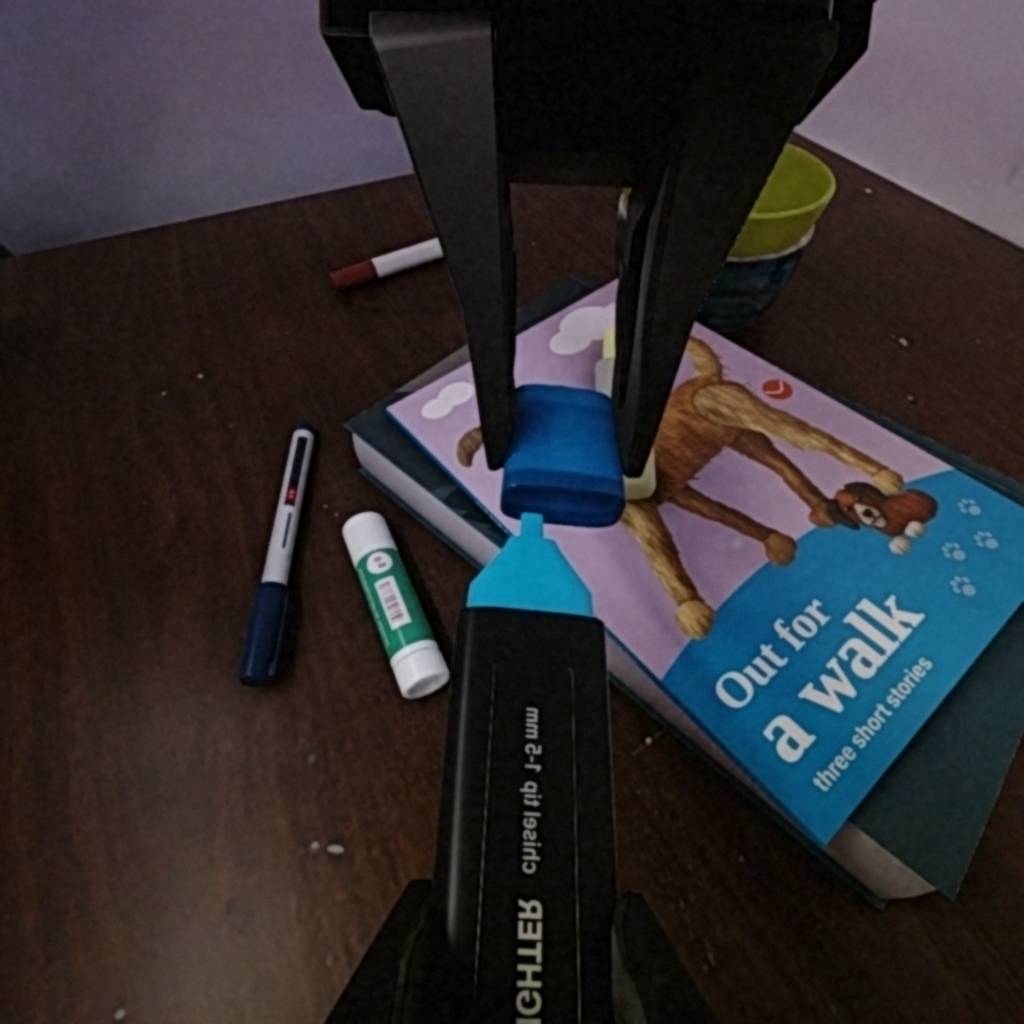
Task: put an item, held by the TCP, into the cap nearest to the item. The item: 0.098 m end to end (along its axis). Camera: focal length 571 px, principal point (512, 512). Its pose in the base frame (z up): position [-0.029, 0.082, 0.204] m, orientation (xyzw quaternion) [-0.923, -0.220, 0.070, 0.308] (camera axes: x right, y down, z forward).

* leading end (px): (532, 513)
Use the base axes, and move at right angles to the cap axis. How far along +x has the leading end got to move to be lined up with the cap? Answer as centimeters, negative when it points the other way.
0.6
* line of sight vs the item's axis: 55°
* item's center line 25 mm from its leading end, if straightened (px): (529, 623)
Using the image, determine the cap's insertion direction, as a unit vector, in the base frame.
[-0.41, 0.91, 0.02]
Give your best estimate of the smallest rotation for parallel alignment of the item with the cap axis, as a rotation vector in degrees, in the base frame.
[-1, 0, 0]
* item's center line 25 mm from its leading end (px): (529, 623)
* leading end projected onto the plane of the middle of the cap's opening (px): (532, 501)
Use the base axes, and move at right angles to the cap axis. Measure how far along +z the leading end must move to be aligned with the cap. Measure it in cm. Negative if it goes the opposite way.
-0.2
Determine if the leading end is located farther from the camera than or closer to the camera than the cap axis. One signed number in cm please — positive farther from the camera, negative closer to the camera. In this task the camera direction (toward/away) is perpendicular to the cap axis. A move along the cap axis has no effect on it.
-0.2
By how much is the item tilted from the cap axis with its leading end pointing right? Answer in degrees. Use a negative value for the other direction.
0
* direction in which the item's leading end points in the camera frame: [0.04, -0.82, 0.58]
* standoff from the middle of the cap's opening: 0.3 cm
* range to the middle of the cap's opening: 12.4 cm
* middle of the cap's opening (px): (562, 507)
